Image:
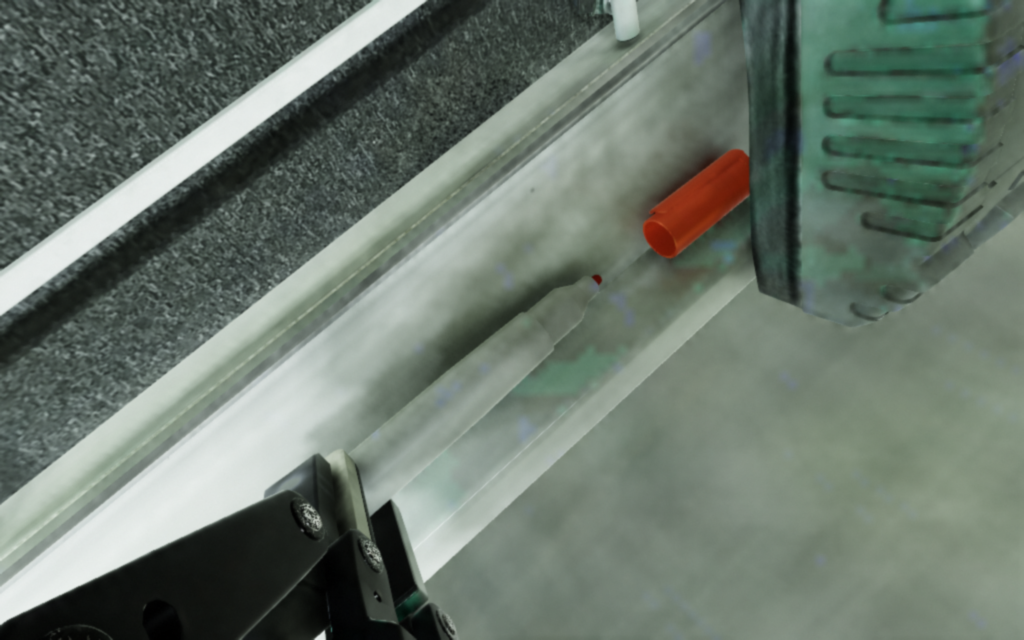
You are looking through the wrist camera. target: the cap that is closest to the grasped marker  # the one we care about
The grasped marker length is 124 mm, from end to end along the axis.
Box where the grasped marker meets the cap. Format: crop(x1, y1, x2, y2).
crop(520, 120, 750, 350)
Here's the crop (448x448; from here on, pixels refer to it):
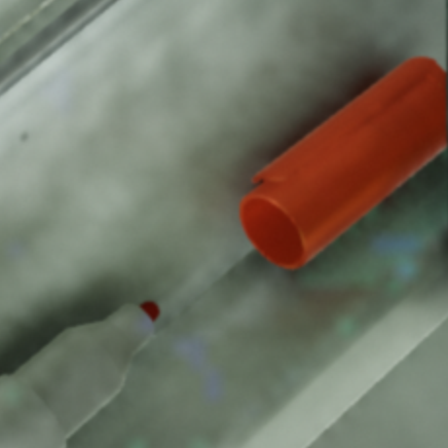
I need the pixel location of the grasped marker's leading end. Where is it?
x=155, y=305
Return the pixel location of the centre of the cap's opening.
x=272, y=232
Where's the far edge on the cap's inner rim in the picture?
x=255, y=244
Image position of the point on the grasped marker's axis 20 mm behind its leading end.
x=75, y=375
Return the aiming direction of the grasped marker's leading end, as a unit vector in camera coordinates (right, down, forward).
[0.73, -0.61, 0.31]
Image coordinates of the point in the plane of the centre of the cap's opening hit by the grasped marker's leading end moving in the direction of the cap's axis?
x=258, y=225
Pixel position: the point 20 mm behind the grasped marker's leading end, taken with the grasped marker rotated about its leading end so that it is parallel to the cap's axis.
x=68, y=373
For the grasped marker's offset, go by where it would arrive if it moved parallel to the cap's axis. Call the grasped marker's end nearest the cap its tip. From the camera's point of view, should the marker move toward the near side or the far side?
Toward the near side.
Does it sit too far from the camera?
Yes.
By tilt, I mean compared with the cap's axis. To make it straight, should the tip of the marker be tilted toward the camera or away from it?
The tip should be tilted 6° toward the camera.
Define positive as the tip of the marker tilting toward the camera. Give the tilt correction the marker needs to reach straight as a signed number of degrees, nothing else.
6
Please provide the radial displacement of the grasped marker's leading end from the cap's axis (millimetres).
3.2
